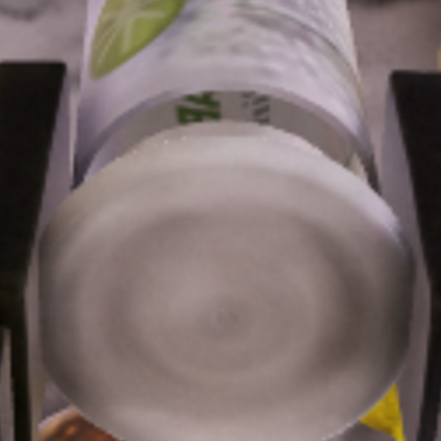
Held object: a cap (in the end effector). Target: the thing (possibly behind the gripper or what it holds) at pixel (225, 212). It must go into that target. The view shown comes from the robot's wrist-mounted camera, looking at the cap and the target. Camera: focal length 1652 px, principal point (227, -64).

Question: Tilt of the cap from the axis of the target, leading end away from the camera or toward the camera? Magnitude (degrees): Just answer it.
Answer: Away, 2°

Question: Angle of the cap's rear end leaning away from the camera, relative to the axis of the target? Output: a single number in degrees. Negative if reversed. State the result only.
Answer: -2

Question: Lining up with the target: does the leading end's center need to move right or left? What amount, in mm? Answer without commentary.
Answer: Right, 0.2 mm

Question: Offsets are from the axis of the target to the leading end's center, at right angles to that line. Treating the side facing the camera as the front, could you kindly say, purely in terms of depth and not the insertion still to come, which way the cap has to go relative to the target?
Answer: Toward the front

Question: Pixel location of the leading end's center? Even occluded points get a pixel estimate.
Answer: (223, 243)

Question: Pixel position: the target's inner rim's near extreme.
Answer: (220, 88)

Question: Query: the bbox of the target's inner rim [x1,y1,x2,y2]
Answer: [78, 90, 370, 325]

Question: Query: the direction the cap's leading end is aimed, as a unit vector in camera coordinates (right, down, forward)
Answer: [0.00, -0.45, 0.89]

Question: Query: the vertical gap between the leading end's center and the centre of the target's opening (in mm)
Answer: 2.7 mm

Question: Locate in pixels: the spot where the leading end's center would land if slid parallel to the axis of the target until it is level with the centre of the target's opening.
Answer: (222, 225)

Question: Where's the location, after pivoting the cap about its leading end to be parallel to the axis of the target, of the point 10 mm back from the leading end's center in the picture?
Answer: (225, 314)
